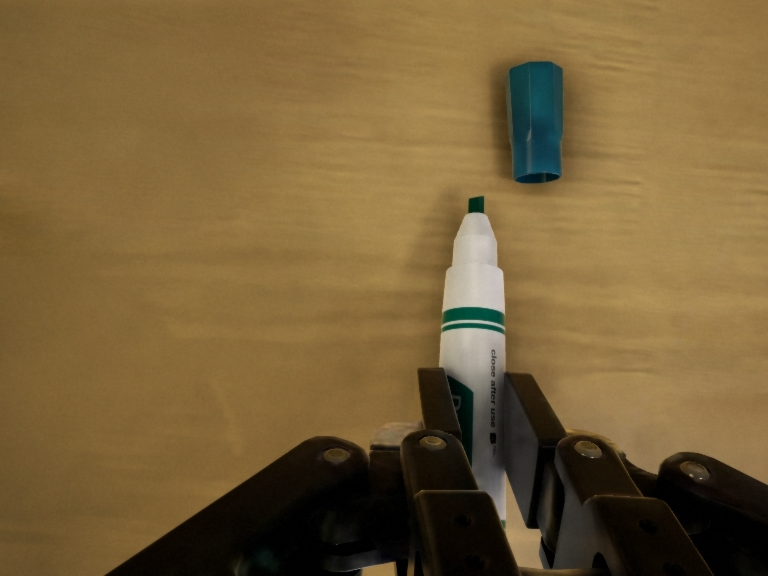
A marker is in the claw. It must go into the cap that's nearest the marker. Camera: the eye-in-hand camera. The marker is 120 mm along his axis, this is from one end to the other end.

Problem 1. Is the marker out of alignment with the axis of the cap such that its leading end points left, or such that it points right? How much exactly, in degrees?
right, 2.2°
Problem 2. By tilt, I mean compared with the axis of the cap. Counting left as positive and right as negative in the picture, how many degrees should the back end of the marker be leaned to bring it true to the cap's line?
-2.2°
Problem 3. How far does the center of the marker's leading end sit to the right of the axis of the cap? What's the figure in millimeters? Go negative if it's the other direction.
-17.4
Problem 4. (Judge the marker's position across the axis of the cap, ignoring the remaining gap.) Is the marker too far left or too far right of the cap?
left
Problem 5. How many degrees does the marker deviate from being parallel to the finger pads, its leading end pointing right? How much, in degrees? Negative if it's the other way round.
1.5
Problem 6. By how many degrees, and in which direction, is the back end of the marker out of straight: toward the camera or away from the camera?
14.5°, toward the camera
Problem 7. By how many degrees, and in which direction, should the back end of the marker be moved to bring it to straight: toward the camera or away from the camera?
14.5°, away from the camera
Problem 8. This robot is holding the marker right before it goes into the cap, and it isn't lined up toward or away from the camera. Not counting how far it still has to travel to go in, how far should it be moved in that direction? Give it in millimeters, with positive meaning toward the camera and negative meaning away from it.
-10.0 mm
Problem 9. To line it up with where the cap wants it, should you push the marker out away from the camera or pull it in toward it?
Push out
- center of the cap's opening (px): (537, 178)
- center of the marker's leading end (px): (477, 194)
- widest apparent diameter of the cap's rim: 44 px
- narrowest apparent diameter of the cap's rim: 10 px
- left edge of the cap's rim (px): (515, 179)
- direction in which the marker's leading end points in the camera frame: [0.07, -0.95, 0.31]
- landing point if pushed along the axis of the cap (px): (477, 174)
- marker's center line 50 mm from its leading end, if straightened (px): (483, 367)
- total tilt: 14.7°
